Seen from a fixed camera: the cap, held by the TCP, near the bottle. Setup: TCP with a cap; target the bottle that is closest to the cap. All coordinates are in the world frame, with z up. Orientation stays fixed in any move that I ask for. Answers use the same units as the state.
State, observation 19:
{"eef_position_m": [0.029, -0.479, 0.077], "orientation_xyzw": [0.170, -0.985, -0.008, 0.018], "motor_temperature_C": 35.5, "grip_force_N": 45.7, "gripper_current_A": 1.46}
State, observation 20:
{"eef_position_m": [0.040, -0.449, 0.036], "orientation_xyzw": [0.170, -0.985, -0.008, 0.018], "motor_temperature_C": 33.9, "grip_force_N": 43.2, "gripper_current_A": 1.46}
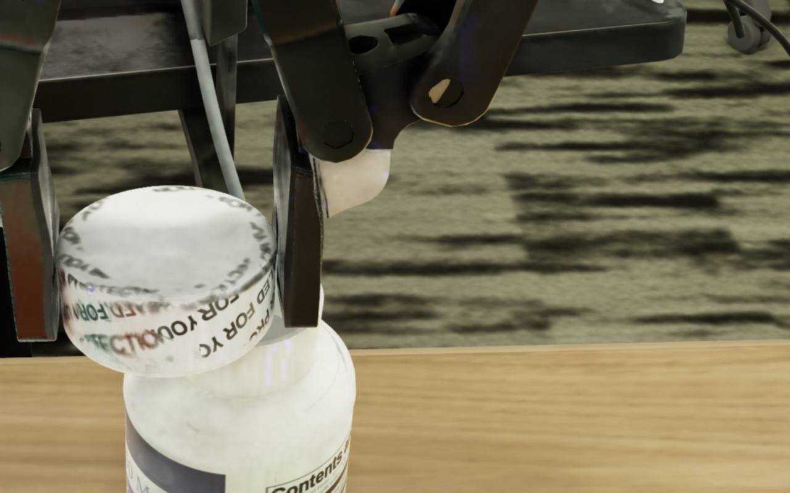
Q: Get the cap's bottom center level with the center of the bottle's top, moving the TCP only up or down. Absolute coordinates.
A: [0.040, -0.449, 0.033]
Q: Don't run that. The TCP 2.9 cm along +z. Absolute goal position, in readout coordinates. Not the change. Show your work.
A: Now at [0.040, -0.449, 0.036]
Move by [0.000, 0.000, 0.029]
x: 0.040 + 0.000 = 0.040
y: -0.449 + 0.000 = -0.449
z: 0.036 + 0.029 = 0.065
Answer: [0.040, -0.449, 0.065]
